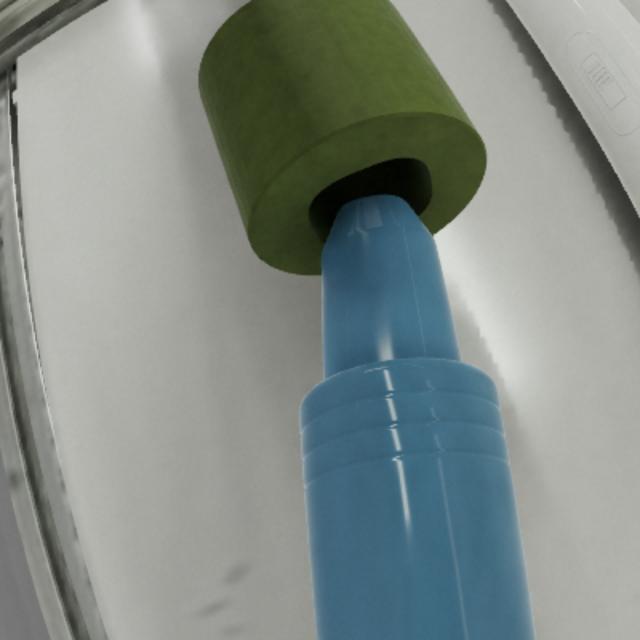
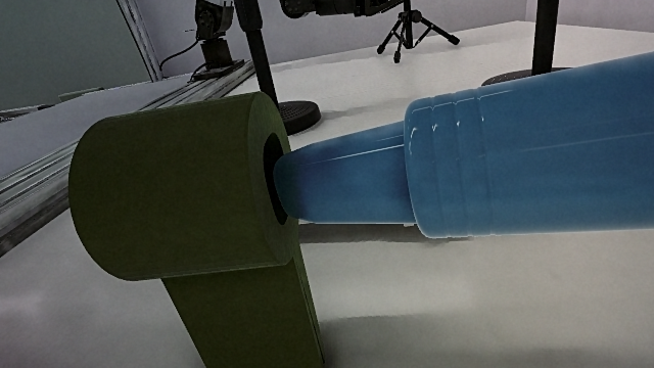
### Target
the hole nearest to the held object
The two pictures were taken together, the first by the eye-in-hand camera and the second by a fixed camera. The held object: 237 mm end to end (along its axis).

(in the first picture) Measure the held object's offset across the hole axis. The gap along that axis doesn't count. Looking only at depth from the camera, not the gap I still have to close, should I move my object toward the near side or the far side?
Toward the near side.
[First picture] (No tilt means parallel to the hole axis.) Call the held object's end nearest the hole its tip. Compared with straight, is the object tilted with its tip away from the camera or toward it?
It's tilted with its tip away from the camera.
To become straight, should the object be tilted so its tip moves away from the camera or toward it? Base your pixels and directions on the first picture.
It should be tilted so its tip moves toward the camera.
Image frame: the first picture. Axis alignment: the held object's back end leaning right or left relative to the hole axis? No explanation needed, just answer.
Left
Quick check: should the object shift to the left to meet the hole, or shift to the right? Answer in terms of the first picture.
It should shift to the right.
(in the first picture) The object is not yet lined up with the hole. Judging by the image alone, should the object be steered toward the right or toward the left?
Toward the right
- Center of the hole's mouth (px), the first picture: (372, 205)
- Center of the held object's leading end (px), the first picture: (376, 221)
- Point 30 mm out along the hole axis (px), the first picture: (436, 343)
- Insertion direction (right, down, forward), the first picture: [-0.36, -0.91, 0.20]
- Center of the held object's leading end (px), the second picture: (287, 185)
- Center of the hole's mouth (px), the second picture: (278, 177)
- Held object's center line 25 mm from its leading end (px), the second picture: (375, 175)
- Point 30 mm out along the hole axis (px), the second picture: (388, 162)
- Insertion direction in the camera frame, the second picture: [-0.98, 0.13, 0.12]
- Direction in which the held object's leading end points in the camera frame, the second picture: [-0.92, 0.11, 0.38]
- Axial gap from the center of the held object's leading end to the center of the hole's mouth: 2.1 mm
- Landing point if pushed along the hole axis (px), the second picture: (280, 186)
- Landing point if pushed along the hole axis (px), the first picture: (372, 212)
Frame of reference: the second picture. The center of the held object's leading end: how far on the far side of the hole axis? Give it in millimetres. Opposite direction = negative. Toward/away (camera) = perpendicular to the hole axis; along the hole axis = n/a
0.5
